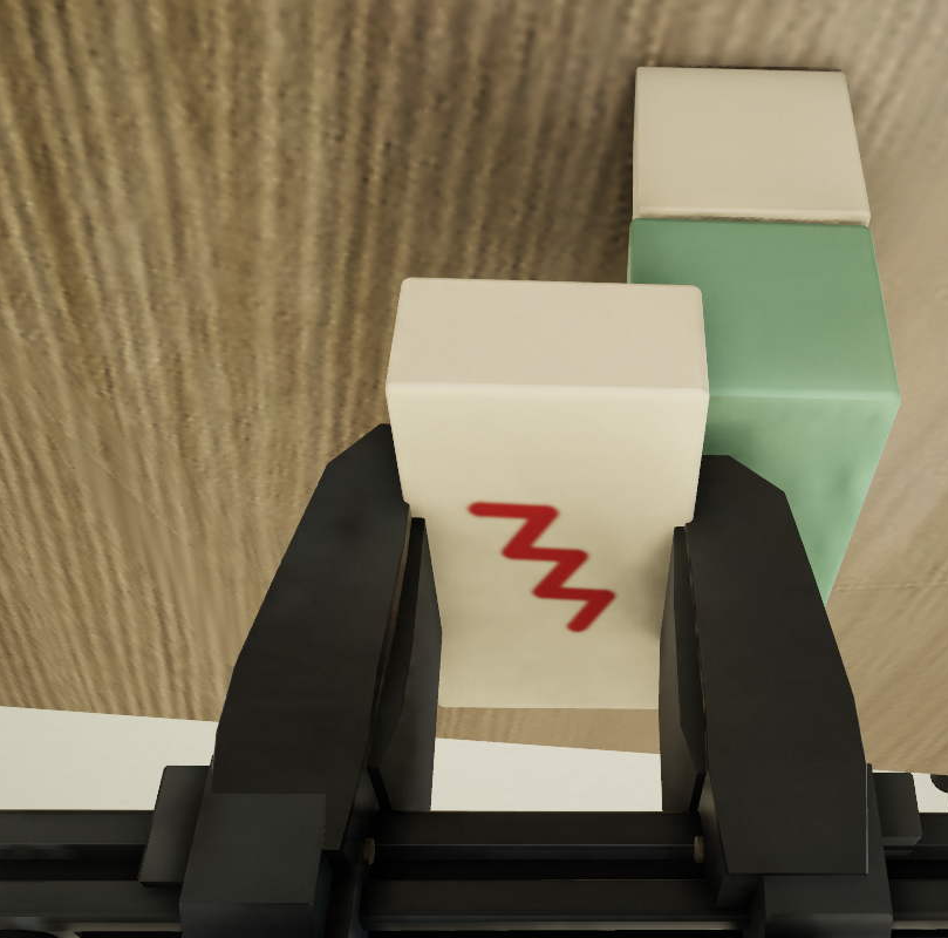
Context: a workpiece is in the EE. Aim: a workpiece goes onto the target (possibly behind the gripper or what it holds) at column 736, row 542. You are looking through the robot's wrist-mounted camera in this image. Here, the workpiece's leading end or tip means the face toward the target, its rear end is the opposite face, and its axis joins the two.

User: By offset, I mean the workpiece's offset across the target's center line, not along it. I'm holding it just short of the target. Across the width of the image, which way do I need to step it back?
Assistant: To the right.
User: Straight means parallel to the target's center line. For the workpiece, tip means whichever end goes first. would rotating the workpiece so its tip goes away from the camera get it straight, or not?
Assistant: no
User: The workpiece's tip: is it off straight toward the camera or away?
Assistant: Away, by 4°.
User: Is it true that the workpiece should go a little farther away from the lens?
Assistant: Yes
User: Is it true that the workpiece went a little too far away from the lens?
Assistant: No
